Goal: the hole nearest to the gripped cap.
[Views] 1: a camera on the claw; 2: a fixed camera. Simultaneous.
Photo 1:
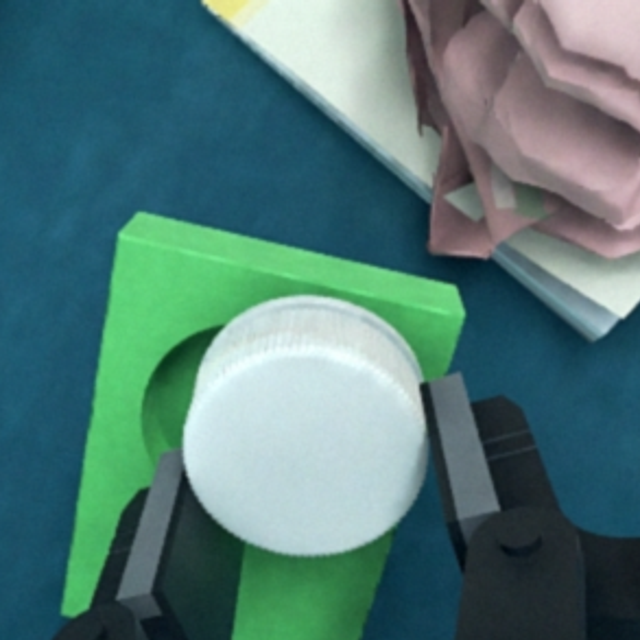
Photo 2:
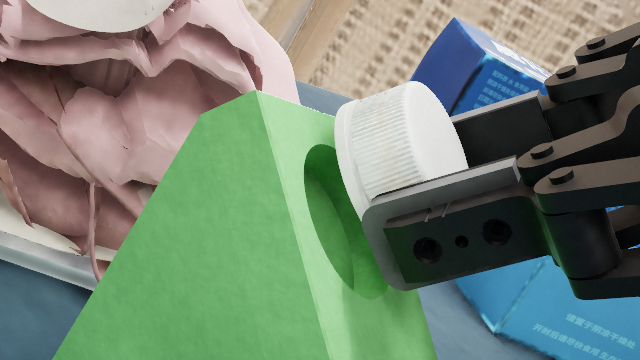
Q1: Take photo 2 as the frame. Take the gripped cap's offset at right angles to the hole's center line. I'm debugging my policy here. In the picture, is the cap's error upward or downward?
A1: Upward

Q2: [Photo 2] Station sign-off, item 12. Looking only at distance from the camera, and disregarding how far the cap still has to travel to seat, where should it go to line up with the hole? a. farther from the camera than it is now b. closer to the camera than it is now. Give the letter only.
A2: b

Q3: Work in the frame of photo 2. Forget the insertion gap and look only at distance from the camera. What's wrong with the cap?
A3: Too far from the camera.

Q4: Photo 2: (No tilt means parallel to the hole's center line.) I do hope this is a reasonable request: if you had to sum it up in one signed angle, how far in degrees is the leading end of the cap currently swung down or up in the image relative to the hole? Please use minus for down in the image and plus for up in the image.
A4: +2°
